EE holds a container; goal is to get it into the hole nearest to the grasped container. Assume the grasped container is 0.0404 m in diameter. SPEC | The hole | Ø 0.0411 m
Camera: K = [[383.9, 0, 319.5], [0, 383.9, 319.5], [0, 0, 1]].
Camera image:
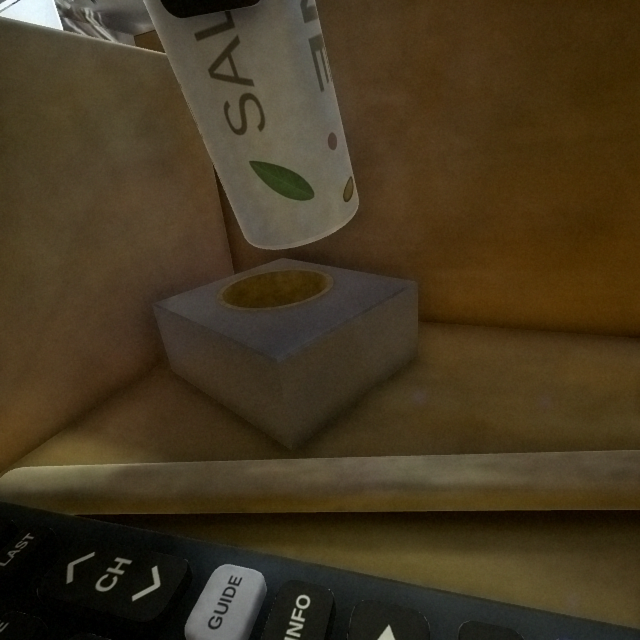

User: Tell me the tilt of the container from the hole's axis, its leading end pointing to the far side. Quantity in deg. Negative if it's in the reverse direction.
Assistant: 12
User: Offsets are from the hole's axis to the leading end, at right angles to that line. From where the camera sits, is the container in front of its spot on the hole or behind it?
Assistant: in front
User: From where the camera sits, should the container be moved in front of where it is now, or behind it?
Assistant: behind
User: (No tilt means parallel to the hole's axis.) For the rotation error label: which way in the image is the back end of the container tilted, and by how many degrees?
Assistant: Left, 11°
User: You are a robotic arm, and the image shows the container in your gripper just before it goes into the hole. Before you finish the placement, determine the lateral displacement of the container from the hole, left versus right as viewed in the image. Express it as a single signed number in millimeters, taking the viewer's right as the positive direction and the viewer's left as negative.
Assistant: +12.9 mm
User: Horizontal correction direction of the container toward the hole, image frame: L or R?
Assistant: L
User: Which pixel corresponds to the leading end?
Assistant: (302, 220)
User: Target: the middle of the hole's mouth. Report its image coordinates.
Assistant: (275, 286)
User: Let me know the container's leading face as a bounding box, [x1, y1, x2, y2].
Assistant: [247, 194, 359, 251]
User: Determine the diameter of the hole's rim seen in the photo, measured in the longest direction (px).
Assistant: 107 px
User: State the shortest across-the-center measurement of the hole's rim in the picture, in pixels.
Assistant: 35 px
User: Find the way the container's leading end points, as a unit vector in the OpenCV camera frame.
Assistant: [0.27, 0.76, 0.60]
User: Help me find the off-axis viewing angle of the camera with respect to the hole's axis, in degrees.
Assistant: 71 degrees
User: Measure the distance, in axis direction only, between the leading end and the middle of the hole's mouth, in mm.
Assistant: 25.2 mm
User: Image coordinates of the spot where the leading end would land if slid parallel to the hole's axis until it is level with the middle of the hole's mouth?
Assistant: (310, 289)
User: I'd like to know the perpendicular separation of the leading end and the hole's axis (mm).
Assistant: 15.6 mm
